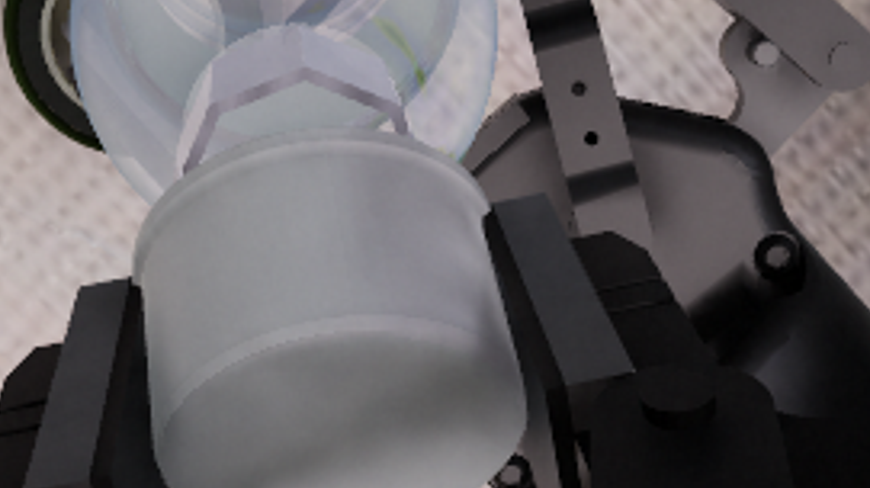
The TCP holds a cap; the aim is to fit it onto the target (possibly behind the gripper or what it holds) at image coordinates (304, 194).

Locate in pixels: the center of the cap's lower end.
(314, 255)
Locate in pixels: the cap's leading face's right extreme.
(493, 230)
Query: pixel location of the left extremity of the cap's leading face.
(134, 280)
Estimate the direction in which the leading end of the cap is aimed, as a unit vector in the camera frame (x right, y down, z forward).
[-0.12, -0.73, 0.67]
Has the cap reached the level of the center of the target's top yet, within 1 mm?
No
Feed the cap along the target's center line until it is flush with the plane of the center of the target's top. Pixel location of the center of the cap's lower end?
(307, 198)
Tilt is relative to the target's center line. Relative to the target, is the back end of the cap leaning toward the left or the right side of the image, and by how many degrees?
Toward the right side, 1.8 degrees
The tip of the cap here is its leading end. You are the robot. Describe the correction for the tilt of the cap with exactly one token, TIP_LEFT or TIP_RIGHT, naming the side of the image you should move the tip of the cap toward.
TIP_RIGHT
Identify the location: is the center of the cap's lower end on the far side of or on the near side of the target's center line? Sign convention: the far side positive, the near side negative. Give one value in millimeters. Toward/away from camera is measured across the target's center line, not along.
0.5
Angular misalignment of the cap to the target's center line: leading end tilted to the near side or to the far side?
Near side
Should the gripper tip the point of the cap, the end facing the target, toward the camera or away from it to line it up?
Away from it
